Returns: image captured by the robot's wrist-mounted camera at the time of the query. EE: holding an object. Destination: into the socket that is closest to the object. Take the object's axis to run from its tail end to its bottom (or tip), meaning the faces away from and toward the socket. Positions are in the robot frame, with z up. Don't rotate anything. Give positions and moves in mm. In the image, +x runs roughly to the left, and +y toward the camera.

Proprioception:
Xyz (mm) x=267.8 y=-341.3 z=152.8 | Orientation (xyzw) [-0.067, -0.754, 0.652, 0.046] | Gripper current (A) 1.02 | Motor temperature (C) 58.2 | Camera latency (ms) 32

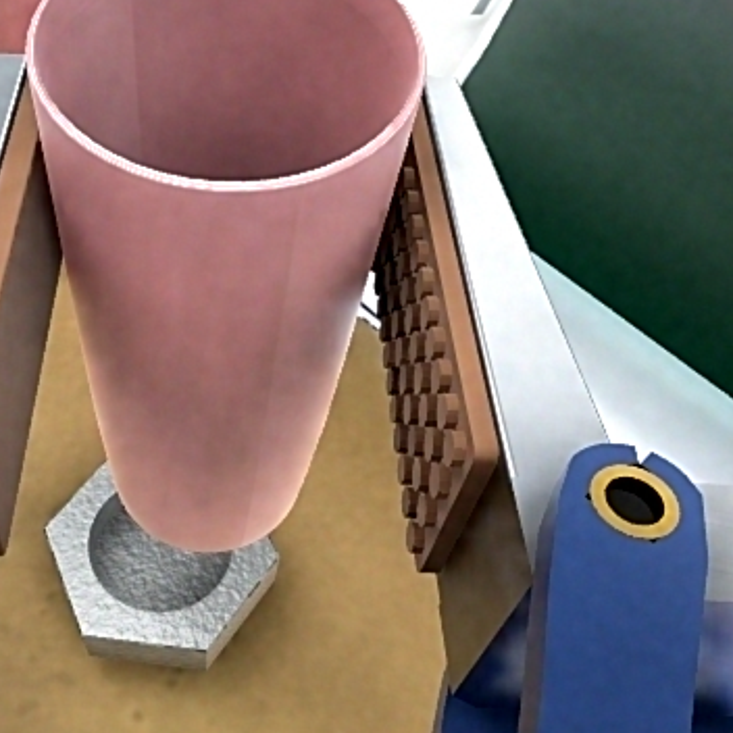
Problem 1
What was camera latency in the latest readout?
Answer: 32 ms

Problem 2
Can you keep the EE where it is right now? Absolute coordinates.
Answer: x=267.8 y=-341.3 z=152.8
